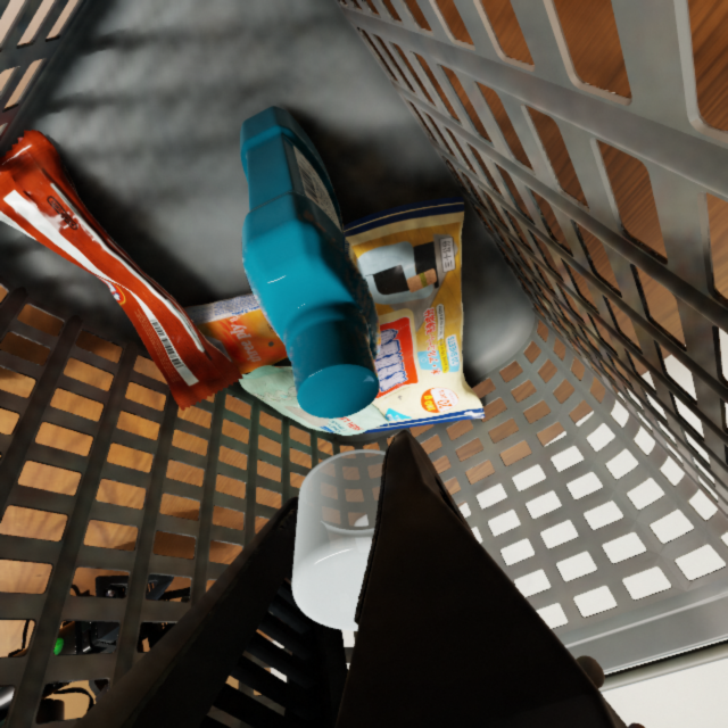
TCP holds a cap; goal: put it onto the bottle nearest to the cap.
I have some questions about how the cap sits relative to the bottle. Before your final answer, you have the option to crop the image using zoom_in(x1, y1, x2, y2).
zoom_in(210, 350, 500, 640)
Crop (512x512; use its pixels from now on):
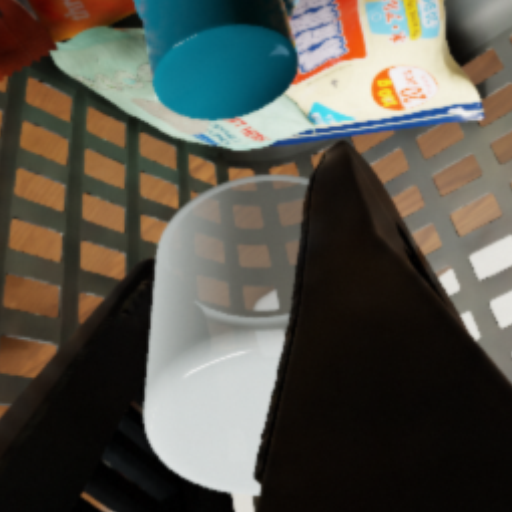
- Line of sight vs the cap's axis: 48.4 degrees
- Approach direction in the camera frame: [-0.20, -0.72, 0.66]
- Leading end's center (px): [266, 253]
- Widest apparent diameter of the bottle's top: 149 px
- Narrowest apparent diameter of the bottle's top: 91 px
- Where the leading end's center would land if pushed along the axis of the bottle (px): [233, 99]
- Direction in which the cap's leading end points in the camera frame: [-0.08, -0.51, 0.86]
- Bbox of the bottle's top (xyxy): [153, 29, 299, 124]

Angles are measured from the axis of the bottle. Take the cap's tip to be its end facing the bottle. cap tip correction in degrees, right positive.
-5.1

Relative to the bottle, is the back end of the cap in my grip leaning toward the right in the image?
No

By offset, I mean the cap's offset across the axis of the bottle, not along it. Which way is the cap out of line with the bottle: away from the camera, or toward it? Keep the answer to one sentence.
It is out of line away from the camera.

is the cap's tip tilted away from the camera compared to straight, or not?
yes

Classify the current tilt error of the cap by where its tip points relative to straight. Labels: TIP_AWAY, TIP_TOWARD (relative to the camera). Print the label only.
TIP_AWAY
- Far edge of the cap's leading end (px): [278, 322]
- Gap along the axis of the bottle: 29.7 mm
